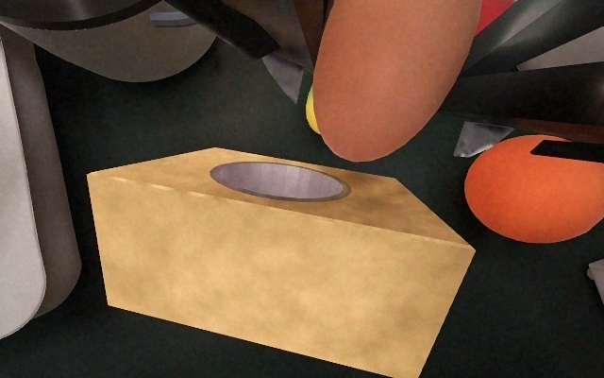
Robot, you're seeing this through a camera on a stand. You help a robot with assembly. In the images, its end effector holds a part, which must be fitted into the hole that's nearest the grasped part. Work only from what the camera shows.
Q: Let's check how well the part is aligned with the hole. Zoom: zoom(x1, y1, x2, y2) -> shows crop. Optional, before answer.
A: zoom(160, 0, 520, 360)
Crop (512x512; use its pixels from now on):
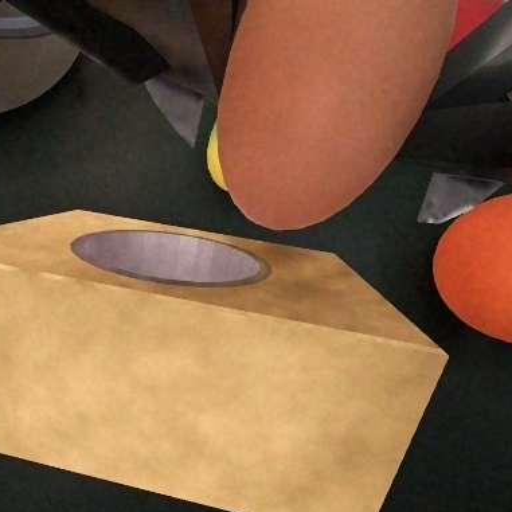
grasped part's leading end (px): (263, 225)
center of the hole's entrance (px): (174, 251)
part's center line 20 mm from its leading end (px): (296, 143)
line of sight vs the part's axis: 76°
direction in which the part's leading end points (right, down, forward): [-0.28, 0.86, 0.42]
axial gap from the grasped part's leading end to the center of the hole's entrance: 10 mm
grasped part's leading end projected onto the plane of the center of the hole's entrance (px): (256, 262)

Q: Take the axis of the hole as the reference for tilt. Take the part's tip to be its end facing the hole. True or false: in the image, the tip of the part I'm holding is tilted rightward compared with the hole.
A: False

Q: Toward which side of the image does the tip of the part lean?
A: Left

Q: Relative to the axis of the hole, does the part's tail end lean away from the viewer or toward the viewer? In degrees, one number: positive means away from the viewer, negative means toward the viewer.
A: -7

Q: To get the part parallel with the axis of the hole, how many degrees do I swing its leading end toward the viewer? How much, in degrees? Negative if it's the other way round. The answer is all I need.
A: 7
